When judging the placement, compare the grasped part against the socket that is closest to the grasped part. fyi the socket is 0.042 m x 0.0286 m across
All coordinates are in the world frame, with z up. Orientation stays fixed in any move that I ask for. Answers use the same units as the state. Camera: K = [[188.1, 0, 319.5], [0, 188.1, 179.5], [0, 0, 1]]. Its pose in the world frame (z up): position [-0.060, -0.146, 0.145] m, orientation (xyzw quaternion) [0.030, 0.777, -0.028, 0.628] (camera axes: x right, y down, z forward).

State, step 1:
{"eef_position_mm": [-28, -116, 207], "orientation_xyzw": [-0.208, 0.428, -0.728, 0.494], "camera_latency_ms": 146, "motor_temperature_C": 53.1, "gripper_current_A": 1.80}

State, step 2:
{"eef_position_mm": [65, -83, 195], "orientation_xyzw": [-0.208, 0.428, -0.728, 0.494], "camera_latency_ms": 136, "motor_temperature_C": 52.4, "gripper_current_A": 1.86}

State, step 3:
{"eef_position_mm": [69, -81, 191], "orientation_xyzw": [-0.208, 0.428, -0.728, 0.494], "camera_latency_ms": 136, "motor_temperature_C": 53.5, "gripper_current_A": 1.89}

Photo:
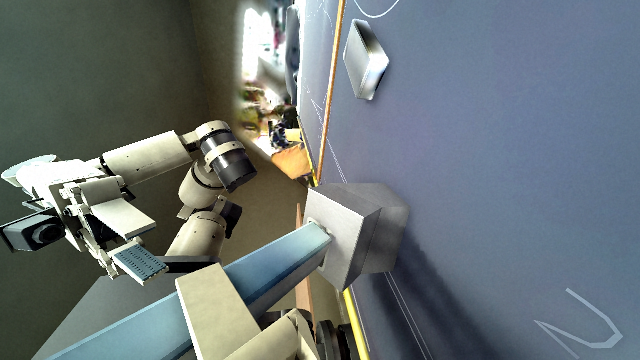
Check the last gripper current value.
1.89 A
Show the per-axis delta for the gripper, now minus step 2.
[4, 2, -4]
